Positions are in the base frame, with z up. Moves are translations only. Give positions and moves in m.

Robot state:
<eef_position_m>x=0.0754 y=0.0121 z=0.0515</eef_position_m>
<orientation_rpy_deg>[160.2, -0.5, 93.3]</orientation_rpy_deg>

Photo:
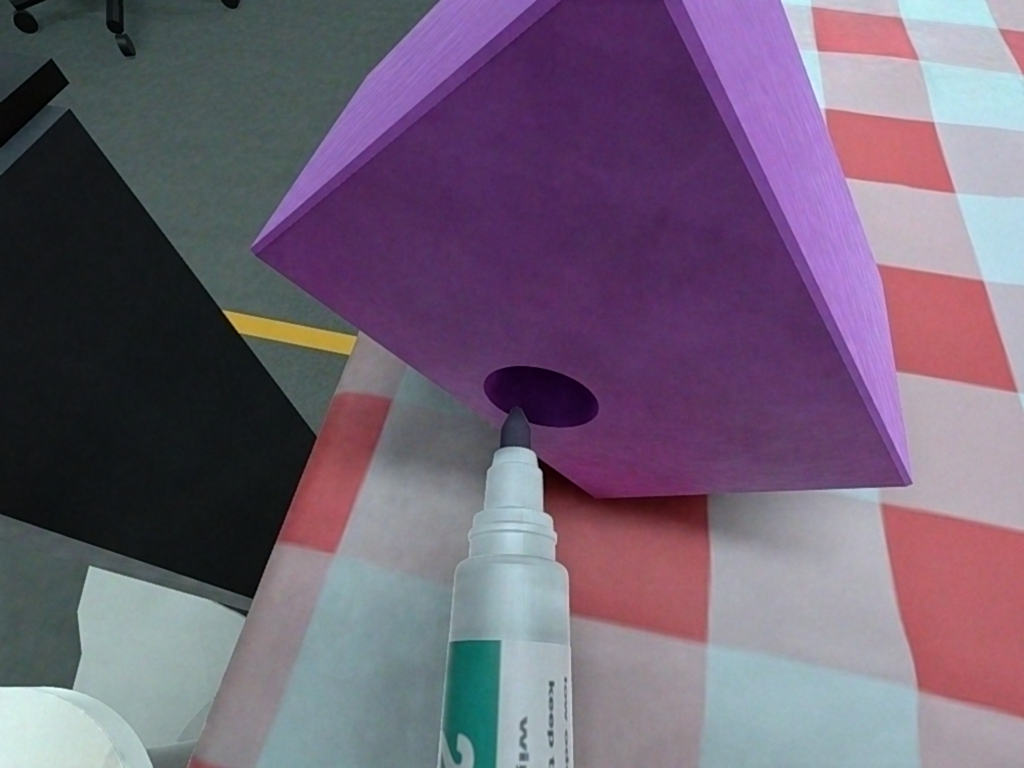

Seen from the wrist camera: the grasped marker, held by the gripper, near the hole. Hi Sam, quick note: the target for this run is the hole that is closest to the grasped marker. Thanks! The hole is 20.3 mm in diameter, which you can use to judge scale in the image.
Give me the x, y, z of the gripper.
x=0.0754 y=0.0121 z=0.0515
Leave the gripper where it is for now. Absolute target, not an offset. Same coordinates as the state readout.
x=0.0754 y=0.0121 z=0.0515
